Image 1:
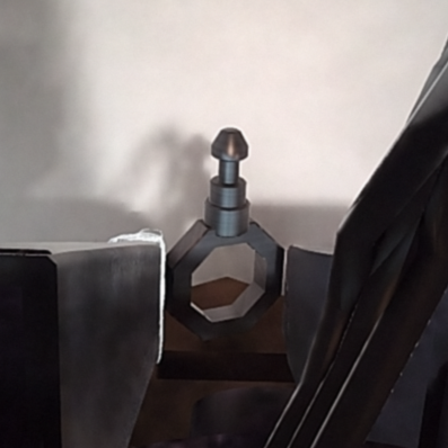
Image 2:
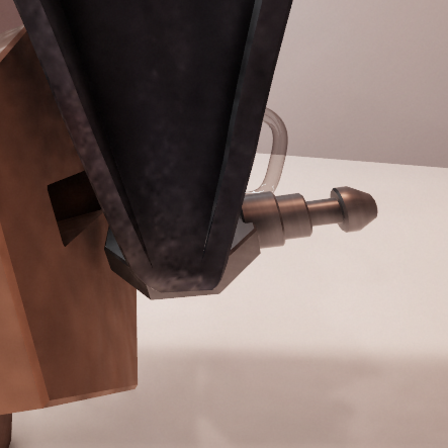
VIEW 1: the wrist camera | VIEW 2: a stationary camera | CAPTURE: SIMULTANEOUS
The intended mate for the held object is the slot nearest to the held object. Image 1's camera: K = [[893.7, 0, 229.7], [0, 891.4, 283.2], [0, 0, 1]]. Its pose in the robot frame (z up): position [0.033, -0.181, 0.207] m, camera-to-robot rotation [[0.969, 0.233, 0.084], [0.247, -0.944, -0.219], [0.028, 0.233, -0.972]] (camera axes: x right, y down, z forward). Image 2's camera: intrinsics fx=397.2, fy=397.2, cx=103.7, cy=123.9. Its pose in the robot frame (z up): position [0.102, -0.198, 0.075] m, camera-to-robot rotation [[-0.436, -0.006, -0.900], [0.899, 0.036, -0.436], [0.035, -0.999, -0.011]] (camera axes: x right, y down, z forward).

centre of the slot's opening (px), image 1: [228, 366]
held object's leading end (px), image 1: [221, 330]
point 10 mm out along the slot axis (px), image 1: [231, 318]
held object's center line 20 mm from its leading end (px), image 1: [226, 226]
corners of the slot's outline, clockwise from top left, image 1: [157, 350], [298, 353], [302, 382], [155, 378]
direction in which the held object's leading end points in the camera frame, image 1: [-0.05, 0.89, 0.45]
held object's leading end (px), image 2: [111, 239]
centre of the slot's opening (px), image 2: [83, 198]
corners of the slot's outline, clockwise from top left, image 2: [46, 185], [96, 165], [108, 207], [63, 247]
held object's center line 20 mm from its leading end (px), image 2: [245, 222]
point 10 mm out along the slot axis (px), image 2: [145, 181]
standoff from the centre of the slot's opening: 2.1 mm
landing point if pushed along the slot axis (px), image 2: [98, 242]
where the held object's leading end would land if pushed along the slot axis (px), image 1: [220, 340]
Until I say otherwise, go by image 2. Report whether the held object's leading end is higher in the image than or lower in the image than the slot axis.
lower
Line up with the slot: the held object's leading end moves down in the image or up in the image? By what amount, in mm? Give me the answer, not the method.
7.0 mm up
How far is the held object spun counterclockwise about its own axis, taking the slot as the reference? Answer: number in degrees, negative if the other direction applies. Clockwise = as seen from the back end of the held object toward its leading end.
+25.0
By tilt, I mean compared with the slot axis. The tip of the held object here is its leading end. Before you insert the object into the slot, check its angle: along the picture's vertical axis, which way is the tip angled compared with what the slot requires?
Up
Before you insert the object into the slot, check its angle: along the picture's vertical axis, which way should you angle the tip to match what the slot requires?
Down
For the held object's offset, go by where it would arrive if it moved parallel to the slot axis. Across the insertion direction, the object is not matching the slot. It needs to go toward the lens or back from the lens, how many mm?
Toward the lens, 2.4 mm.
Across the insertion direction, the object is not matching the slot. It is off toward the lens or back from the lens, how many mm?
Back from the lens, 2.4 mm.
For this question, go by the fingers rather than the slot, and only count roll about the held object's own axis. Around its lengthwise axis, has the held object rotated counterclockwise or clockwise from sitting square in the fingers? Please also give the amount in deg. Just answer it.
24.4° counterclockwise
